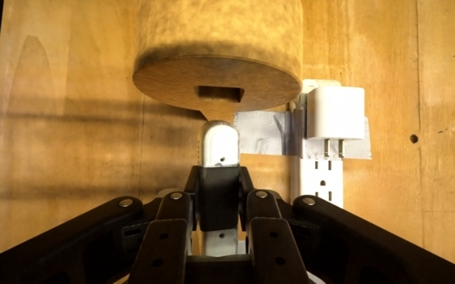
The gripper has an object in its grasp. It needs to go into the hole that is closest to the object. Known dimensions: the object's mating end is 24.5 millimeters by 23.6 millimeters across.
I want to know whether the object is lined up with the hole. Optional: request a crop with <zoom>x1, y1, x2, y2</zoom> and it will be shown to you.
<zoom>90, 40, 330, 280</zoom>
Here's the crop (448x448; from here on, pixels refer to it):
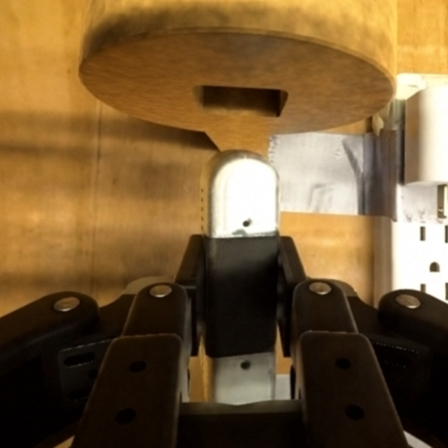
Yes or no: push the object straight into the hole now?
No. Tilt the object's rear end 11° closer to the camera, pivoting on its leading end. Roll it 10° counterclockwise, as seen from its rear end. Shift the object 5 mm closer to the camera. Then push it straight in.
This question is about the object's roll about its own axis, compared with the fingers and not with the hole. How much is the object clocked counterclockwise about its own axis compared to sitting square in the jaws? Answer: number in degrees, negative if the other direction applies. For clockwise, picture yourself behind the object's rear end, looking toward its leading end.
-10
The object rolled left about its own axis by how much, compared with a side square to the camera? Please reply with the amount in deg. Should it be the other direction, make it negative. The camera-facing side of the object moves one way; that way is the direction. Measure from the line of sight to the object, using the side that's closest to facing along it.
-10
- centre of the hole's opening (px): (240, 103)
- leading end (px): (239, 149)
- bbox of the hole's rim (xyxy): [189, 84, 291, 117]
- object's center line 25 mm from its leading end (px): (238, 225)
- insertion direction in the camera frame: [0.03, -1.00, 0.07]
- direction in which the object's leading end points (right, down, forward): [0.01, -0.99, -0.11]
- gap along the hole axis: 14 mm
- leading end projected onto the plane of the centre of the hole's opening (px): (240, 108)
